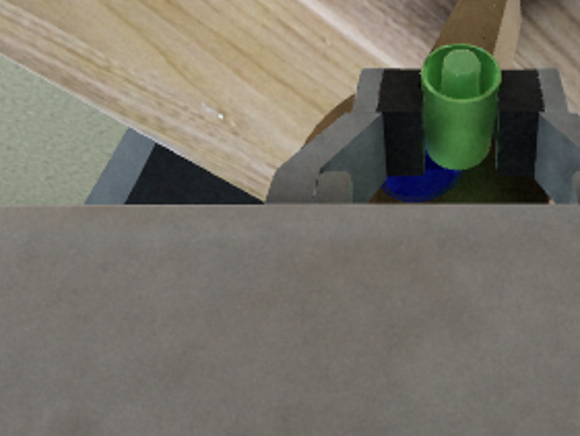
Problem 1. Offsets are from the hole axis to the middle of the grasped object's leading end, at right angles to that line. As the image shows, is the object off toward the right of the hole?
Yes
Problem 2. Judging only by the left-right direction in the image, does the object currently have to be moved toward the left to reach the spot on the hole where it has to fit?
Yes
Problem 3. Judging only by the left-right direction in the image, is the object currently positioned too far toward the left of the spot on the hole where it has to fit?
No
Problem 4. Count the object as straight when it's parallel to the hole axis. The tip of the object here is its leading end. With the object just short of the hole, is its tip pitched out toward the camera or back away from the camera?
Back away from the camera
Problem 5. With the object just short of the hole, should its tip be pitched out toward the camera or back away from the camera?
Out toward the camera
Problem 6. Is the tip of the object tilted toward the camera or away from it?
away
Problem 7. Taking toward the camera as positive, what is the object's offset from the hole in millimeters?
2.3 mm
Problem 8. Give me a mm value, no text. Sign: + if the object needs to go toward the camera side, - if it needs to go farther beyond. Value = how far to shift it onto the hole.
-2.3
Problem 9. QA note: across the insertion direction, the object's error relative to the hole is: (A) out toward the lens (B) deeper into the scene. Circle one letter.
A
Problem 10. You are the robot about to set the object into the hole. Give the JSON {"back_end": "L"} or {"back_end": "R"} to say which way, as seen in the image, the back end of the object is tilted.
{"back_end": "R"}
